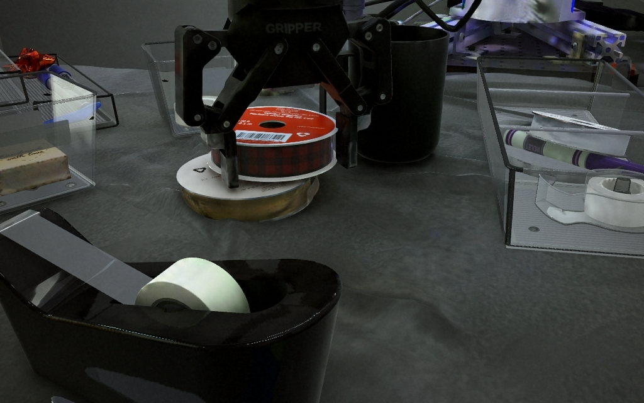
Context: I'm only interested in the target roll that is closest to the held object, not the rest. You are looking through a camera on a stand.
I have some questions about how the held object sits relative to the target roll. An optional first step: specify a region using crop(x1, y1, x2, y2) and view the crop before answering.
crop(160, 60, 370, 270)
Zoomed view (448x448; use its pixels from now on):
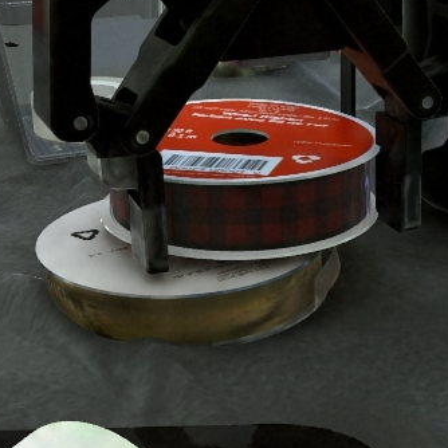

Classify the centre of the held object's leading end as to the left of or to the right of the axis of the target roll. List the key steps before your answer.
Bottom at (241, 207), target roll at (221, 223)
Gap along the axis ≈ 2.1 mm
Pushed straight on, it lands at (241, 213)
Its miss has a component of 20.7 px right
Scale that way ≈ 2.83 px/mm
Offset = 20.7 / 2.83 = 7.3 mm
Final answer: right

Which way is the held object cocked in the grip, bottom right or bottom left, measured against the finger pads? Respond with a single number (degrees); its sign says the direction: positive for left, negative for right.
0

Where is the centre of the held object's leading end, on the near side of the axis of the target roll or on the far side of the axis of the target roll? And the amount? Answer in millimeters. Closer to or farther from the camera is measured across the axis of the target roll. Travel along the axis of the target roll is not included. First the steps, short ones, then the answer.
Bottom at (241, 207), target roll at (221, 223)
Gap along the axis ≈ 2.1 mm
Pushed straight on, it lands at (241, 213)
Its miss has a component of 10.0 px to the far side
Scale that way ≈ 1.01 px/mm
Offset = 10.0 / 1.01 = 9.9 mm
Final answer: 9.9 mm to the far side

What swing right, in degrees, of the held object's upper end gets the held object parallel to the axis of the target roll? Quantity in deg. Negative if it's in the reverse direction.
-1
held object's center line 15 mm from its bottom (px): (240, 167)
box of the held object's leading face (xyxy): [99, 164, 379, 259]
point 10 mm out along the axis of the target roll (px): (219, 197)
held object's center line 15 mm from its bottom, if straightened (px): (239, 167)
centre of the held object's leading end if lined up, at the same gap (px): (220, 218)
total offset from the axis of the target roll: 12.3 mm
